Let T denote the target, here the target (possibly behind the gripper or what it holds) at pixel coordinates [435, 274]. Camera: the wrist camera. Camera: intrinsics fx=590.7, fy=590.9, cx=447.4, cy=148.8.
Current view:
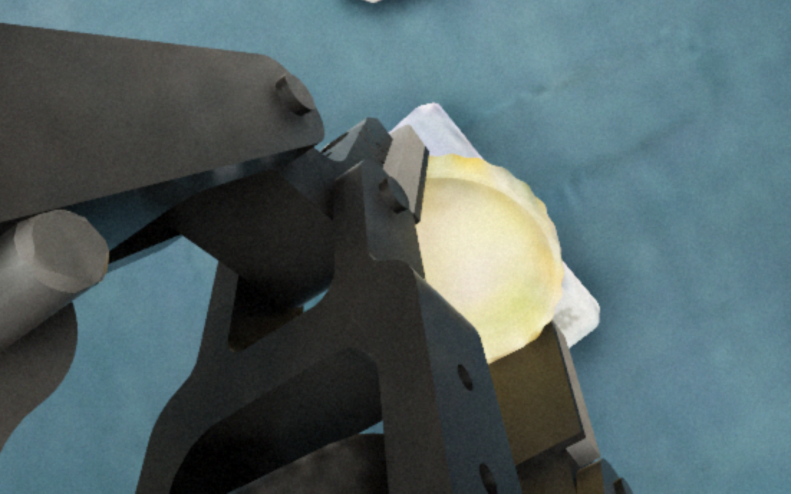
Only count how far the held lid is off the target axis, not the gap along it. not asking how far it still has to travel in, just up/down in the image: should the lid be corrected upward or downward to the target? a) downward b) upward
a
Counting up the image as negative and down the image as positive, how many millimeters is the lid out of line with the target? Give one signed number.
-7.9 mm
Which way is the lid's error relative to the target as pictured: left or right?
Right
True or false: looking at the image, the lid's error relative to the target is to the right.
True
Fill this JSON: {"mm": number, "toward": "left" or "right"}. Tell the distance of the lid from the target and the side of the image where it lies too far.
{"mm": 5.3, "toward": "right"}
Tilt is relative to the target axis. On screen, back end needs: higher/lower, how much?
Higher, 24°
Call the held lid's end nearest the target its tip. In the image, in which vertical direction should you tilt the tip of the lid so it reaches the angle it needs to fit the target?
Down
